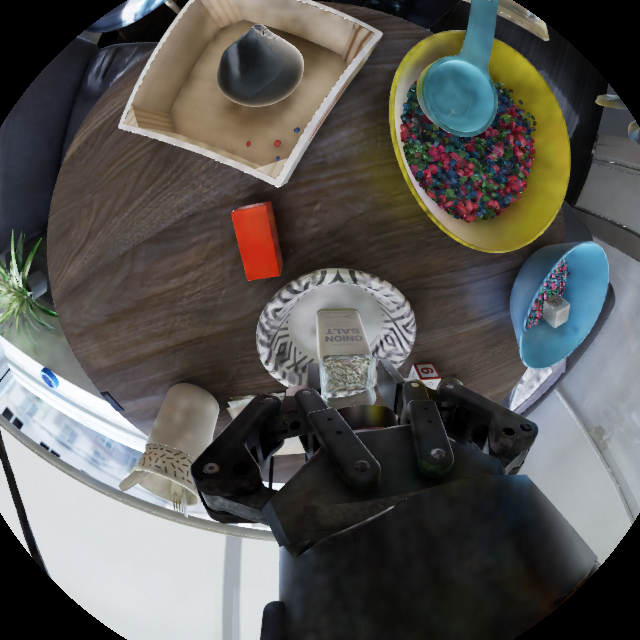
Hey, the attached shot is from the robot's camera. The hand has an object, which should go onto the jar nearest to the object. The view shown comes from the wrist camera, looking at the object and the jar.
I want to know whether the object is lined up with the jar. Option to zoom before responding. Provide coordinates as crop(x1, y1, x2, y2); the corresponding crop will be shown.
crop(260, 300, 440, 480)
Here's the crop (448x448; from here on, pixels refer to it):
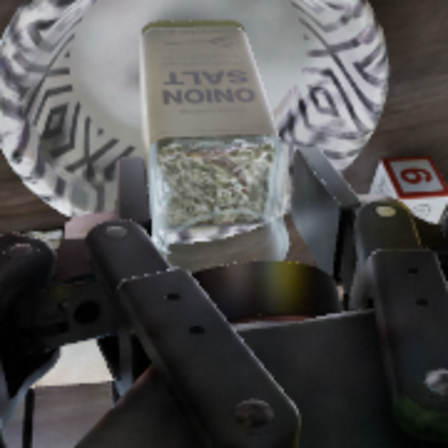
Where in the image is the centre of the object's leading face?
(241, 306)
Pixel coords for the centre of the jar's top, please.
(224, 253)
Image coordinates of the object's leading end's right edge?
(337, 290)
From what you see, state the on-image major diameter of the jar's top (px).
132 px
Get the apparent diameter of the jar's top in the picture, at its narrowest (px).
81 px
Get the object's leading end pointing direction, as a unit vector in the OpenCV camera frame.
[-0.04, -0.67, 0.74]
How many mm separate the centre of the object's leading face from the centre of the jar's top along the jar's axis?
37 mm
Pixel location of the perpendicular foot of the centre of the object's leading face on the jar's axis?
(242, 361)
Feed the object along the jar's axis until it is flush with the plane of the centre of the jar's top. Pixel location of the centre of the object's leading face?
(220, 193)
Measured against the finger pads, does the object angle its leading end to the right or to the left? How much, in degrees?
Unclear from this view: somewhere between 4.0° left and 27.0° right. I'd look again from closer, or from another side.
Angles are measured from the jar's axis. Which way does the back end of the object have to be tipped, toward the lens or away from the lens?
Toward the lens
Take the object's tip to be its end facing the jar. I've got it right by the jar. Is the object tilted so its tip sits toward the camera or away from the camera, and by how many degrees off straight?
Tip toward the camera, 9.4°
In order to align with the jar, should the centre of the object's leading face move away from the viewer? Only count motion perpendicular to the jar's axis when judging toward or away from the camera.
Yes
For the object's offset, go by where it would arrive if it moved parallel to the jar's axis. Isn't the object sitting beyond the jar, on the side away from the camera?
No
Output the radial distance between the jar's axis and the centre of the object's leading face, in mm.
26 mm
